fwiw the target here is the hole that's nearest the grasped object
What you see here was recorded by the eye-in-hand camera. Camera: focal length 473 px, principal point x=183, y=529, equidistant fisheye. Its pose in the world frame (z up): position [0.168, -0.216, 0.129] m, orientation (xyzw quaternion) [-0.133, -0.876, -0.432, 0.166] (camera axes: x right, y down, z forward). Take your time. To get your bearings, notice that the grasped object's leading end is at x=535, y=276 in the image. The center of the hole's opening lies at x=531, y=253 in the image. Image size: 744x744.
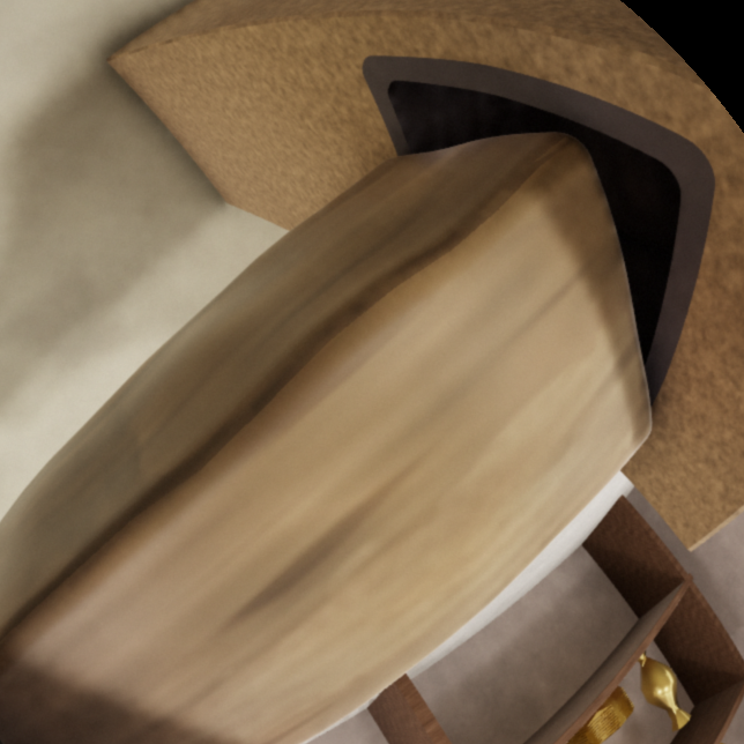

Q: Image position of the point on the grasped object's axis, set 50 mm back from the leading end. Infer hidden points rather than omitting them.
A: x=221, y=558

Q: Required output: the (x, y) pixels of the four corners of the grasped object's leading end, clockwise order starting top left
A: x=389, y=150, x=589, y=125, x=658, y=435, x=500, y=355

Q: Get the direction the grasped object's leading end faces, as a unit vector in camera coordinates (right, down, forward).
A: [0.72, -0.64, -0.27]

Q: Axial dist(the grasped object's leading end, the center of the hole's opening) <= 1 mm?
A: yes

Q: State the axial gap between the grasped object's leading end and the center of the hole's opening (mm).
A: 1 mm

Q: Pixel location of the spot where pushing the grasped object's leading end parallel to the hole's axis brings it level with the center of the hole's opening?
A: x=538, y=273

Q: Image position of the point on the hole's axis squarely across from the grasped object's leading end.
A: x=528, y=255

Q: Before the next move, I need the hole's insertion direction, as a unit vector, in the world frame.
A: [-0.84, -0.54, 0.00]

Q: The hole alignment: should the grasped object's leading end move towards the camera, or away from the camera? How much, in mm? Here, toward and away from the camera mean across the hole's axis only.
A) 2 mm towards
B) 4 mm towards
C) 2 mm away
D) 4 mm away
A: A

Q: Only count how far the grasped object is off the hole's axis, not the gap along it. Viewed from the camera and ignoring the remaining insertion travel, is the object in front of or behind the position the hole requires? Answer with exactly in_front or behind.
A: behind

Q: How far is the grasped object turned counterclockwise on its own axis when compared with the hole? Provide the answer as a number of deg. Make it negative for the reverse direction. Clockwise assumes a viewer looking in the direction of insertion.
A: +23

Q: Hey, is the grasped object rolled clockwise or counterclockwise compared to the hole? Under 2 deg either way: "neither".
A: counterclockwise

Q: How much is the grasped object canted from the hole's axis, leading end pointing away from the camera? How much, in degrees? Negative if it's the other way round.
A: 0

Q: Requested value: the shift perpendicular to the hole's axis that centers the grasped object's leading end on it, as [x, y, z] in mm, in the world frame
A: [1.5, -2.3, -0.9]

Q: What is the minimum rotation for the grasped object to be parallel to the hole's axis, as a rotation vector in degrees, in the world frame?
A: [0, 0, 0]

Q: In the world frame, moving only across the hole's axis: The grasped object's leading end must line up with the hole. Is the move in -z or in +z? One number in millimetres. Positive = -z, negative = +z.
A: +1

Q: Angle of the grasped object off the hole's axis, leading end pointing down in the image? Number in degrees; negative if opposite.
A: 0
